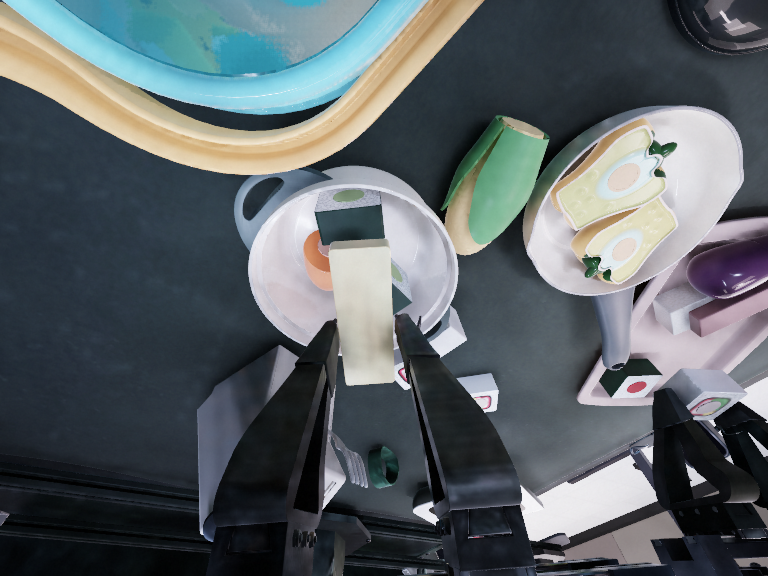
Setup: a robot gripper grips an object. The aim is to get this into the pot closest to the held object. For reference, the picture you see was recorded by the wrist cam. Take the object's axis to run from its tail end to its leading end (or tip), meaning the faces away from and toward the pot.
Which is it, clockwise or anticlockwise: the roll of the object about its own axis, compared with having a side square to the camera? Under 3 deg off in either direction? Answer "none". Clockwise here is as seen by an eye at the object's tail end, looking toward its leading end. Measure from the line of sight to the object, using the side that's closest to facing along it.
Anticlockwise
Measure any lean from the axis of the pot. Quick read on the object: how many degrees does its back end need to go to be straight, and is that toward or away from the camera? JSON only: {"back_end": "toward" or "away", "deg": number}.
{"back_end": "away", "deg": 8}
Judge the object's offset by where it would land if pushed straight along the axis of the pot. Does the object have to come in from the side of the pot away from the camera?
No
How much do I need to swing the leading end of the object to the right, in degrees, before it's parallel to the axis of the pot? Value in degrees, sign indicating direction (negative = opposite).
-1
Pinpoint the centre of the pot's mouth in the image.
[356, 286]
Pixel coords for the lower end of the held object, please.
[365, 313]
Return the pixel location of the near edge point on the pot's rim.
[354, 187]
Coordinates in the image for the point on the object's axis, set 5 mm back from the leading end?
[365, 318]
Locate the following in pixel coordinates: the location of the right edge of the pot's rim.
[454, 286]
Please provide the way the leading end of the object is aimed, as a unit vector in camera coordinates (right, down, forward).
[-0.05, -0.48, 0.88]
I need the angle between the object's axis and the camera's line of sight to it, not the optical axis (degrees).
33
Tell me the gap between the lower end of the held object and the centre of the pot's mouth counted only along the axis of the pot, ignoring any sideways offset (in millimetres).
28
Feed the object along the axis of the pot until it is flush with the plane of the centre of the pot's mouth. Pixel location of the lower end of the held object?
[364, 279]
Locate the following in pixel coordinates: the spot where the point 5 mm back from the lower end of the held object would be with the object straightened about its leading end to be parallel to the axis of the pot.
[365, 319]
